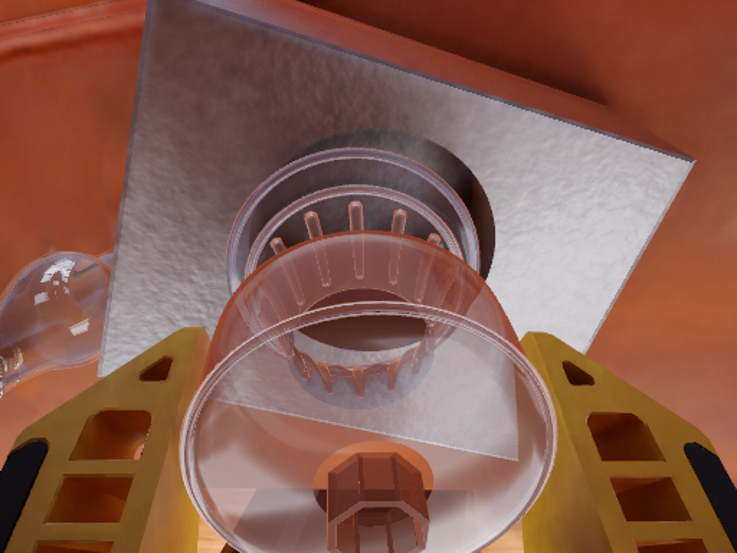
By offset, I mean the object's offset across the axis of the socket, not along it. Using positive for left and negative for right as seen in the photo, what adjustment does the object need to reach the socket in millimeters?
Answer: -6.1 mm

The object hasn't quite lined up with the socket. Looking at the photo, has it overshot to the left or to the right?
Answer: It has overshot to the left.
